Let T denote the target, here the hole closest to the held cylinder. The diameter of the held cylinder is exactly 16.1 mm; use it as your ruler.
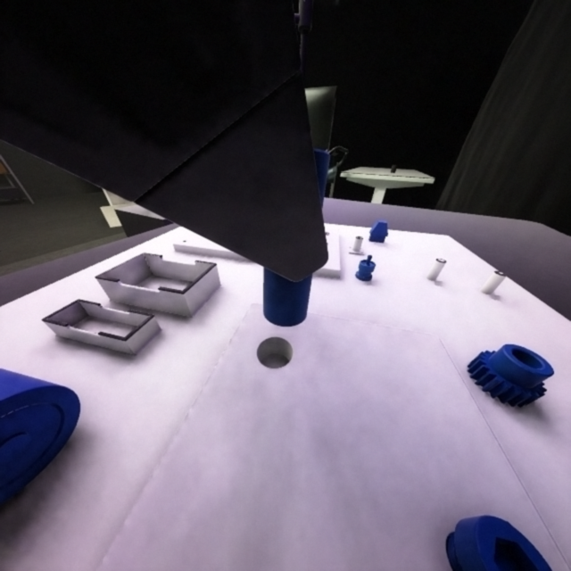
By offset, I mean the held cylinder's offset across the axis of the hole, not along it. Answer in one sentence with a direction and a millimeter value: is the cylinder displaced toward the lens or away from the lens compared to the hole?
It is displaced 3 mm toward the lens.
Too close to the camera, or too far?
Too close.
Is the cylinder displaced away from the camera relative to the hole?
No
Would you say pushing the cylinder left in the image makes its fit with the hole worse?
No
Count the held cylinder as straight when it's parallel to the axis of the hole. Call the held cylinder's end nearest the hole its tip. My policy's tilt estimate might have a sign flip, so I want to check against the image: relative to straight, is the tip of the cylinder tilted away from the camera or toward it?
The tip is tilted toward the camera.
